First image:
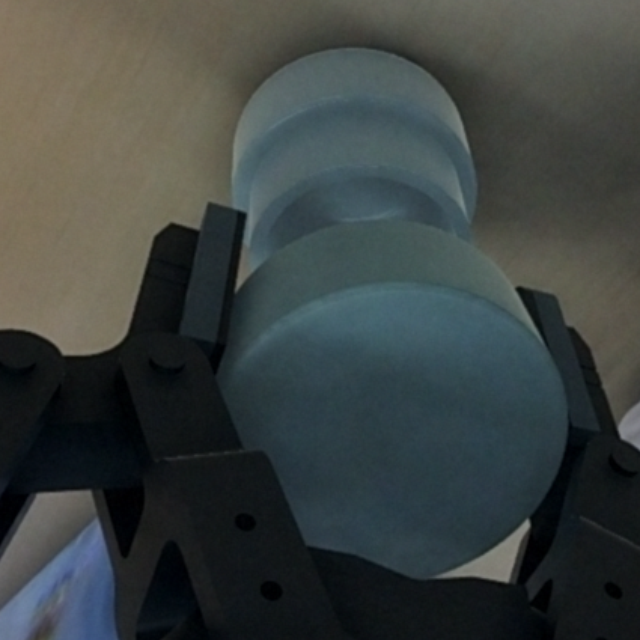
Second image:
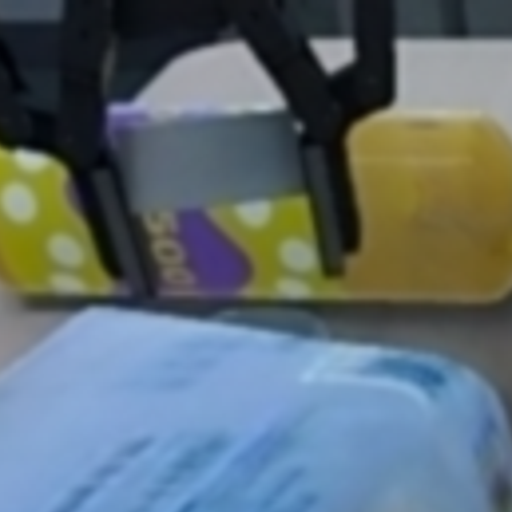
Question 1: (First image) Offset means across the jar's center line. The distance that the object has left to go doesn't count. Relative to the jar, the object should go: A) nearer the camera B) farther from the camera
B

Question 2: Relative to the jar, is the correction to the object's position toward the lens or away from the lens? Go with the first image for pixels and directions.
Away from the lens

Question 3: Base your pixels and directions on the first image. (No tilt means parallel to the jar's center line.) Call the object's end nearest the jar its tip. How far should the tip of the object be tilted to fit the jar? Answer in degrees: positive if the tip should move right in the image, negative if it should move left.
+3.2°

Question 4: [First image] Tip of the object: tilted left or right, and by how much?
Left by 3.2°

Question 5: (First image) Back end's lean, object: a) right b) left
a

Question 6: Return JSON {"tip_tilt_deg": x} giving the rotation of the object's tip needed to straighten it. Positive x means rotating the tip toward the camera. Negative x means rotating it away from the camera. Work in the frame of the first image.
{"tip_tilt_deg": 14.1}
